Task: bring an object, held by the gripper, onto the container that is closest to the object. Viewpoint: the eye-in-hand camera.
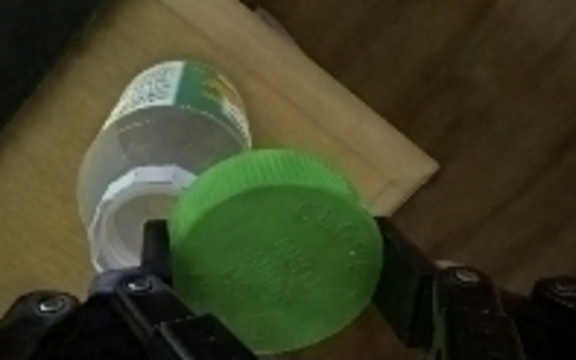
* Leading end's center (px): (264, 237)
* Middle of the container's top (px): (158, 245)
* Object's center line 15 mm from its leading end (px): (273, 269)
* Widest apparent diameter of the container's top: 142 px
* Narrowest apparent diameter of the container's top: 123 px
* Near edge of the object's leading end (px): (275, 148)
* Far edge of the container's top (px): (158, 305)
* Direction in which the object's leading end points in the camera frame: [-0.05, -0.53, 0.85]
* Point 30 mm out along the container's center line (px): (149, 291)
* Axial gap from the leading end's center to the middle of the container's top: 33 mm
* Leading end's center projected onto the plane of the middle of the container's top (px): (257, 193)

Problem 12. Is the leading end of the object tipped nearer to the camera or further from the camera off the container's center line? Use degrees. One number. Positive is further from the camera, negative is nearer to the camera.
-7

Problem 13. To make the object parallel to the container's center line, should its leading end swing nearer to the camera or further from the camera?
Further

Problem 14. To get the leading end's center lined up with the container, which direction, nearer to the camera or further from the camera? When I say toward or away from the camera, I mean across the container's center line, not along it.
Further

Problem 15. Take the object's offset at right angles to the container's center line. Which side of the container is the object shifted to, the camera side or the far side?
The camera side, 22 mm.
